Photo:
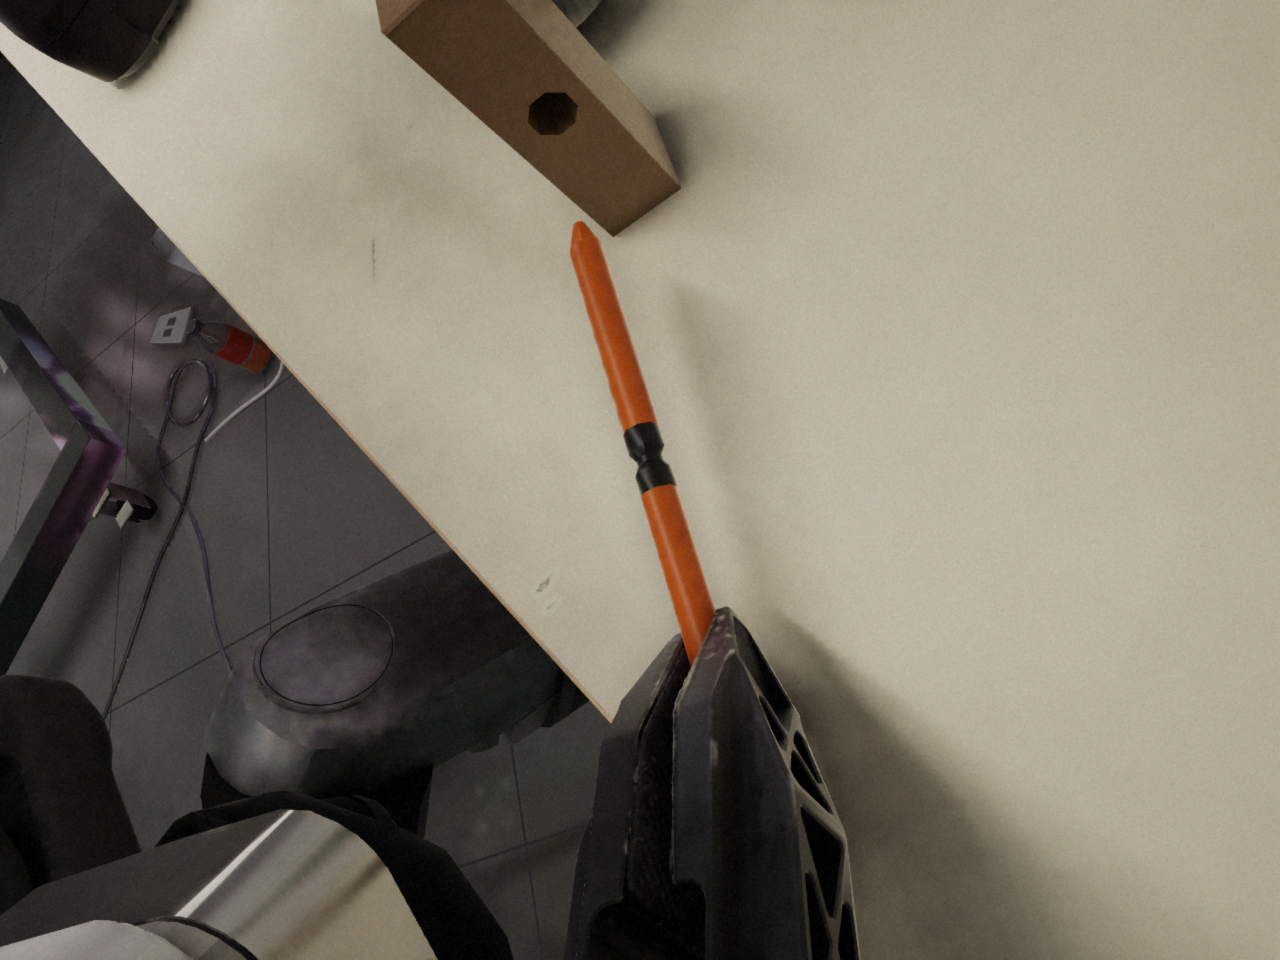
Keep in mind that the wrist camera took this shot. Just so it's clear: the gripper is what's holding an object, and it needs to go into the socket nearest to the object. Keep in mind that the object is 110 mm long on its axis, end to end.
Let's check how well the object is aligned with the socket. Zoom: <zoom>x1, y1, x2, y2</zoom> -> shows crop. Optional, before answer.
<zoom>450, 50, 790, 390</zoom>
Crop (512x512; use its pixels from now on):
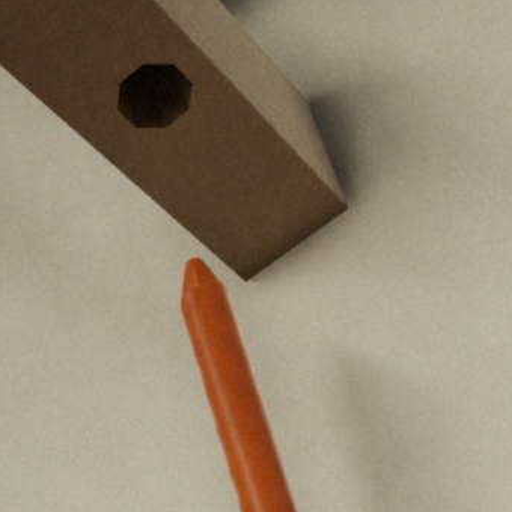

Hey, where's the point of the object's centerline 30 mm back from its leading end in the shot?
[249, 448]

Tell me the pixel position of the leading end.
[193, 263]

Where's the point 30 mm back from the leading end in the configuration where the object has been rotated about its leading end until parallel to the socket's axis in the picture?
[244, 428]

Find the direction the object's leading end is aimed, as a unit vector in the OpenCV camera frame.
[-0.27, -0.90, 0.34]

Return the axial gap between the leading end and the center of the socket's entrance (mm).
27.1 mm

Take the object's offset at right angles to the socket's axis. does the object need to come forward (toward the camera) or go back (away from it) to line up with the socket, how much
forward, 6.5 mm

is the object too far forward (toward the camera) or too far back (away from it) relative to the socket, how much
too far back, 6.5 mm

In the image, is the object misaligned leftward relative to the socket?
Yes

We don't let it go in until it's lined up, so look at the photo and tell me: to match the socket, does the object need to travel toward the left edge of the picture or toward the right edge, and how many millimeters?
Toward the right edge, 1.7 mm

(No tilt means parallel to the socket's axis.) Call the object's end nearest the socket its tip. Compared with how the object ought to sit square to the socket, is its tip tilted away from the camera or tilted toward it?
Toward it

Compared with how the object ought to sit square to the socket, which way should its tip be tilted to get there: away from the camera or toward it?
Away from the camera

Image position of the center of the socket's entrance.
[154, 96]

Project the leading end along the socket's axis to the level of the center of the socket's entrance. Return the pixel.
[154, 135]
